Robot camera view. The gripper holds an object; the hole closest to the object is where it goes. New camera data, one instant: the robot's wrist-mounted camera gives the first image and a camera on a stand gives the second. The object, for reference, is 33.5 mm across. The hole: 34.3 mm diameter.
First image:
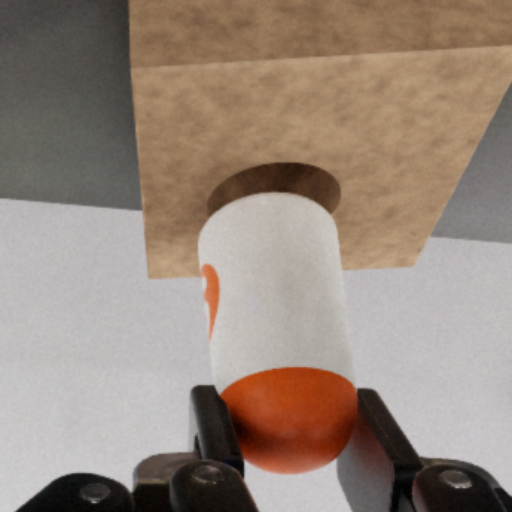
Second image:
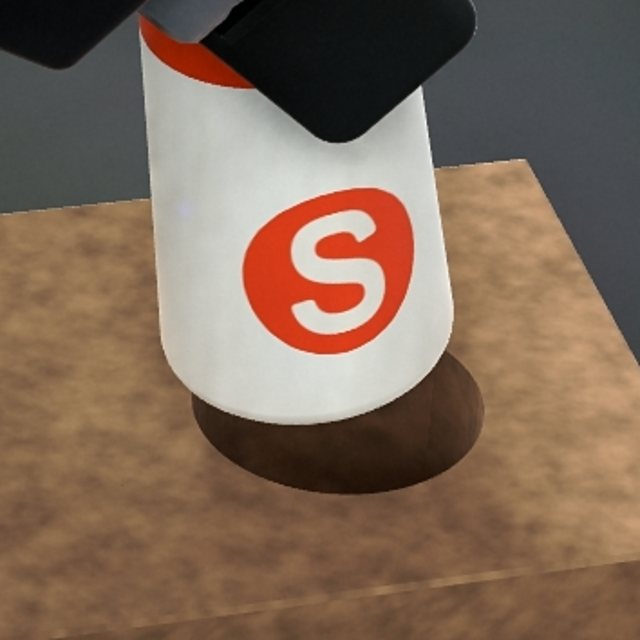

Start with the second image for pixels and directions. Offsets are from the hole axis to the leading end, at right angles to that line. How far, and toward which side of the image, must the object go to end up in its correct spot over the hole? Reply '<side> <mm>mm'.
right 3.9mm

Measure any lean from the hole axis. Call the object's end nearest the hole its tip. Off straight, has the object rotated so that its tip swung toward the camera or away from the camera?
Away from the camera

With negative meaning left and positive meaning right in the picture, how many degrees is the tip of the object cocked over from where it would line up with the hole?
8°

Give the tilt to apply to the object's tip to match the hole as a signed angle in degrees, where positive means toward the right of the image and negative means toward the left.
-8°

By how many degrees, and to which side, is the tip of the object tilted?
8° to the right

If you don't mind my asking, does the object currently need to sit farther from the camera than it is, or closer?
farther

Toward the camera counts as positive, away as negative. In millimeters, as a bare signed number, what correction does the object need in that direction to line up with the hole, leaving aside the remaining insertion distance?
-5.2
